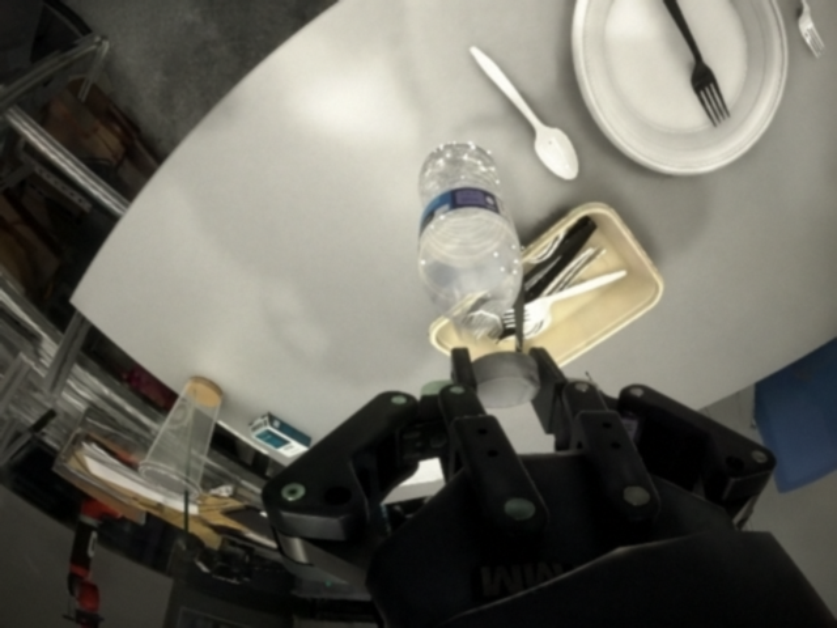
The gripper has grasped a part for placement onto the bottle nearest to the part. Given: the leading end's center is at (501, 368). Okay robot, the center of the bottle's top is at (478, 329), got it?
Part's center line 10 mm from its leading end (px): (503, 390)
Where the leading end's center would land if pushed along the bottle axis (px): (493, 315)
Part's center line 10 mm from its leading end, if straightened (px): (503, 387)
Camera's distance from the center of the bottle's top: 19.2 cm

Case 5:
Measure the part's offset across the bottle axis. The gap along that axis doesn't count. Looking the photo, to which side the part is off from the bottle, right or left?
Right

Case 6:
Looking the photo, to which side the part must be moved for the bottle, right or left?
Left
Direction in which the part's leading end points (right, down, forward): [0.01, -0.80, 0.60]

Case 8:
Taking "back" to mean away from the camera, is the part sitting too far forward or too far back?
too far forward
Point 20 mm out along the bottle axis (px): (482, 360)

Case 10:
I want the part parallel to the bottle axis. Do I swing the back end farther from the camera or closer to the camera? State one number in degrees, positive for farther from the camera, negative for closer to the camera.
-11

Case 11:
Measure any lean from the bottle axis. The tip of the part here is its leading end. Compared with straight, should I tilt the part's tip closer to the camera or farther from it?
Farther from the camera.

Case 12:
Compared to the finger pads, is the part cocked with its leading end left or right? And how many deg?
0°
